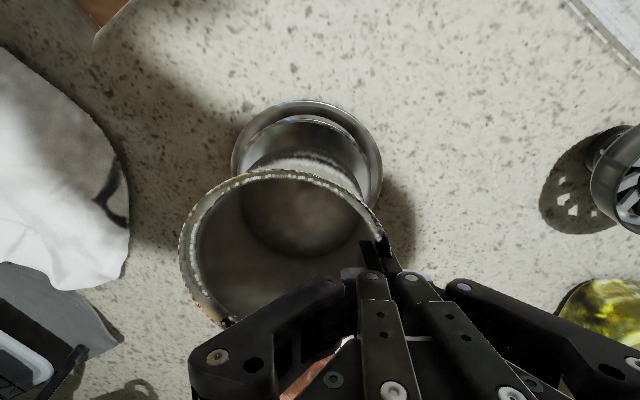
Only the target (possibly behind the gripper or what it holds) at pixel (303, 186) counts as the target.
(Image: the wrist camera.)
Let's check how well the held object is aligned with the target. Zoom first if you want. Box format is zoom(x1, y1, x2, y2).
zoom(150, 60, 430, 340)
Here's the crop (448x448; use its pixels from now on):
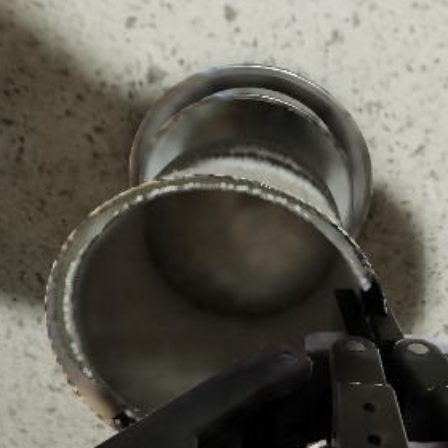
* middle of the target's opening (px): (246, 202)
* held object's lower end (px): (241, 232)
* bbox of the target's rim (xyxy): [144, 98, 350, 287]
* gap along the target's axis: 33.4 mm
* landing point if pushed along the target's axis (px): (248, 201)
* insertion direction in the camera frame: [0.05, -0.47, 0.88]

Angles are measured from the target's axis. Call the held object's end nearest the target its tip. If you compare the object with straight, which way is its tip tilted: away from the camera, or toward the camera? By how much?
Away from the camera, 5 degrees

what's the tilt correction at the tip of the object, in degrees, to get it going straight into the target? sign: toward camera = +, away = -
+5°
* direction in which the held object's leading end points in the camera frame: [0.04, -0.38, 0.92]
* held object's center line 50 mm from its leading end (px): (227, 288)
